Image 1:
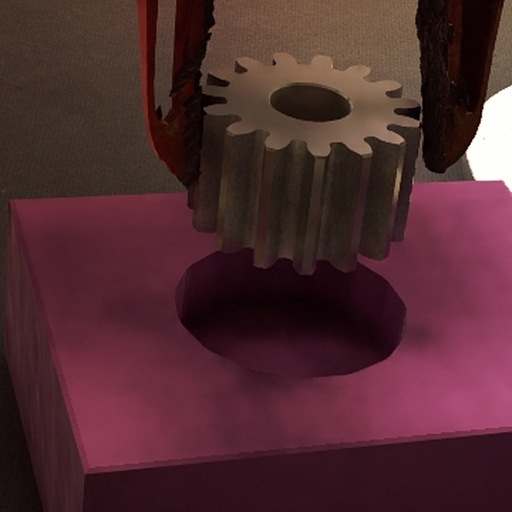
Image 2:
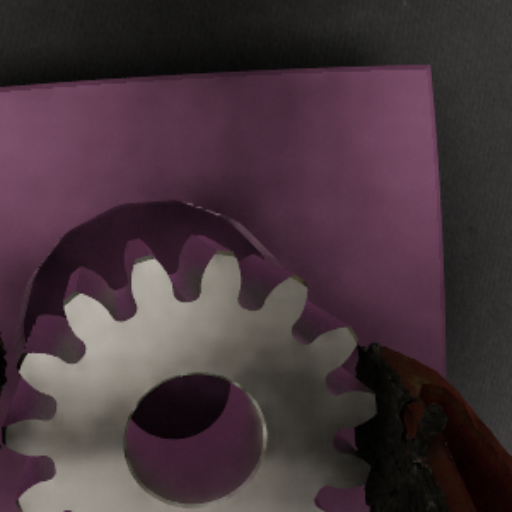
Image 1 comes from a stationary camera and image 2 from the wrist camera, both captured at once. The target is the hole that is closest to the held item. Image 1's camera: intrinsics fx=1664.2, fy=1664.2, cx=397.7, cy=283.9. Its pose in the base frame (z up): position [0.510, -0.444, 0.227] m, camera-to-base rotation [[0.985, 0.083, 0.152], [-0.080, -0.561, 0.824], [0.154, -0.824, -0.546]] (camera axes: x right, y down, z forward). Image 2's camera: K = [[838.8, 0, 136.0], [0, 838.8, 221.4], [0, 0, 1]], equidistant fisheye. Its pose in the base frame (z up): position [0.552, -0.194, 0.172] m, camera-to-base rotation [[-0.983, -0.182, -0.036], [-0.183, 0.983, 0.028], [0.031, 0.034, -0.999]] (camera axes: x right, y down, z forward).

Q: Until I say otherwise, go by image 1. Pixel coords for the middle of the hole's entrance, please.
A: x=292, y=306
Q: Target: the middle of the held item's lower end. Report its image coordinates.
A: x=297, y=216
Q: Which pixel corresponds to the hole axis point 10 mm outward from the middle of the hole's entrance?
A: x=298, y=264
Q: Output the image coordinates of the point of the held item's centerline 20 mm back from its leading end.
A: x=307, y=125
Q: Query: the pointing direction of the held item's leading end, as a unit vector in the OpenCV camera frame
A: [-0.13, 0.83, 0.53]
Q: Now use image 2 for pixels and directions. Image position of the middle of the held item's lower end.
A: x=175, y=386
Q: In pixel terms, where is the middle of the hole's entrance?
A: x=159, y=345
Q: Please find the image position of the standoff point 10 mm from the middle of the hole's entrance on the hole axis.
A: x=163, y=357
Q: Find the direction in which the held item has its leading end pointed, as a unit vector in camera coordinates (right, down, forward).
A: [-0.05, -0.05, 1.00]
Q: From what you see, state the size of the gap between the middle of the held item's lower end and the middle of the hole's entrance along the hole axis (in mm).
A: 20 mm
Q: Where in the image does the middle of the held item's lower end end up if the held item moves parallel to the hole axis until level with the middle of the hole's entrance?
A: x=165, y=358
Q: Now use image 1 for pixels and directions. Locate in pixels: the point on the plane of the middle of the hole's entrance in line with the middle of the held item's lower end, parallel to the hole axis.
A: x=285, y=300
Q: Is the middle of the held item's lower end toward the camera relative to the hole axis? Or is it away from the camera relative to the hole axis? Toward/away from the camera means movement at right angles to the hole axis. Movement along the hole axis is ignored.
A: away
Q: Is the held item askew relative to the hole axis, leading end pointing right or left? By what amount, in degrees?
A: right, 1 deg
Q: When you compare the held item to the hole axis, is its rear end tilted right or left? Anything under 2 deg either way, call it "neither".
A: neither
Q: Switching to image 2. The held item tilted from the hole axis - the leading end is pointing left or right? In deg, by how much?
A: left, 1 deg
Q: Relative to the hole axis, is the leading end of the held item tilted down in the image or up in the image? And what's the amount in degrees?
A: up, 1 deg
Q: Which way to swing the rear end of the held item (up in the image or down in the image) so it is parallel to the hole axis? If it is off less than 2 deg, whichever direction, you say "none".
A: none
